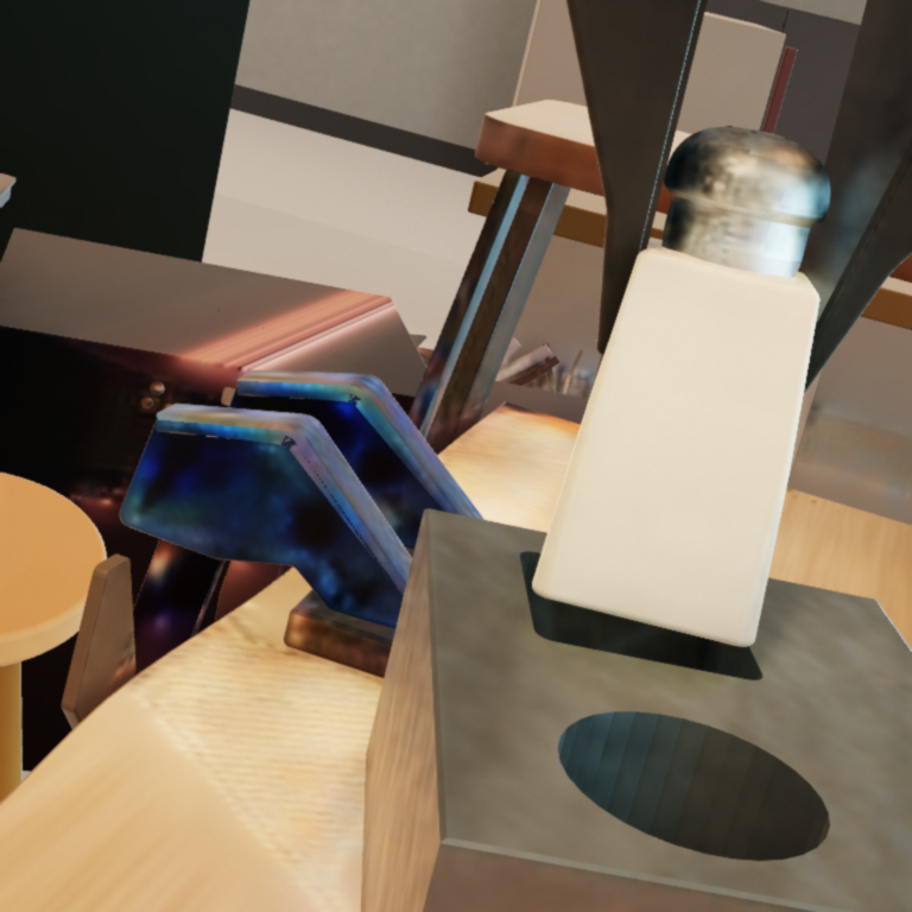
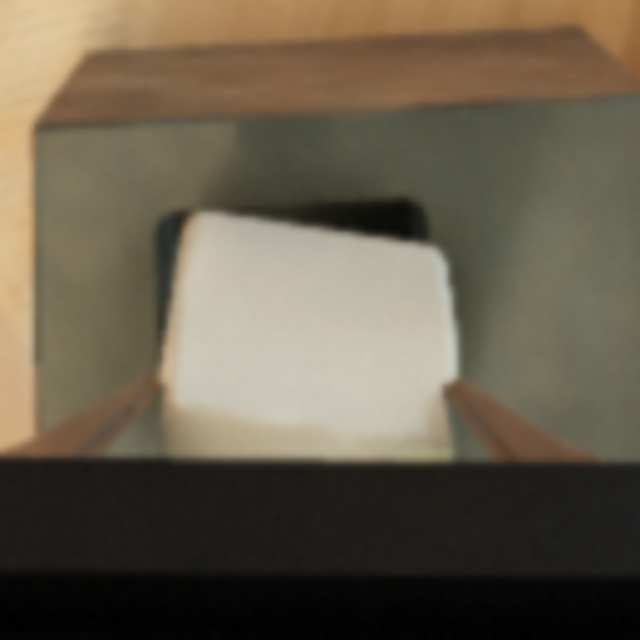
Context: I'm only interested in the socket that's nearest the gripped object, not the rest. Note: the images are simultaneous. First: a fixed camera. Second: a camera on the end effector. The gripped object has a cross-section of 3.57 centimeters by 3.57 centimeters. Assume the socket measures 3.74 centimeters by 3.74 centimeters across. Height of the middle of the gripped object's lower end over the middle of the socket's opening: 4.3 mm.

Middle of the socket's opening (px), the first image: (635,612)
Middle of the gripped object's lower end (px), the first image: (643,591)
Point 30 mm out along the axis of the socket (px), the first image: (683,444)
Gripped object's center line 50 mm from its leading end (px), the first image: (718,297)
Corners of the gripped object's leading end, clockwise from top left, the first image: (547,537), (745,586), (753,652), (528,596)
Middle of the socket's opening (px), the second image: (296,350)
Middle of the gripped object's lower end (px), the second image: (297,370)
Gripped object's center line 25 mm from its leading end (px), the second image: (296,449)
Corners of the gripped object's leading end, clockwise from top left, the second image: (186,205), (448,246), (414,543), (141,499)
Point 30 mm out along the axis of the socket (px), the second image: (297,462)
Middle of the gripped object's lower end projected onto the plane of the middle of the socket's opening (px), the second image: (297,356)
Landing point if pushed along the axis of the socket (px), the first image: (636,614)
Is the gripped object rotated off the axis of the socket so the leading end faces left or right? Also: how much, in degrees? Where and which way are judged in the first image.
Right, 1°
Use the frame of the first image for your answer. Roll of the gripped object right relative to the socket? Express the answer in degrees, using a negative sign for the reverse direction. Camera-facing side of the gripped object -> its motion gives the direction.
-11
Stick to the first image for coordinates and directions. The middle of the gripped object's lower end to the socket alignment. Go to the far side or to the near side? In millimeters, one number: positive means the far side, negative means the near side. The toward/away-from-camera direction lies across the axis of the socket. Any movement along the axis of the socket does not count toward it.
0.7
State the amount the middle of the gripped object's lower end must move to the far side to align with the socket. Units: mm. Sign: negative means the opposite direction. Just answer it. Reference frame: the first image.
0.7
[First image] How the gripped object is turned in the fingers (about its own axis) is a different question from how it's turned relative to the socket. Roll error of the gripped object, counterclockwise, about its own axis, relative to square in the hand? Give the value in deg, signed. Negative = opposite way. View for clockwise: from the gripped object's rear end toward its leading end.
-8
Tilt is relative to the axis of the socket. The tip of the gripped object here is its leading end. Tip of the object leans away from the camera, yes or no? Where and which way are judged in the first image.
No
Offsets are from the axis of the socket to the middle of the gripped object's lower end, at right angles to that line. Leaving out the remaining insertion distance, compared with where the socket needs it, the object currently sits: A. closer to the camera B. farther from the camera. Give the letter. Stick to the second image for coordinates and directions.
B
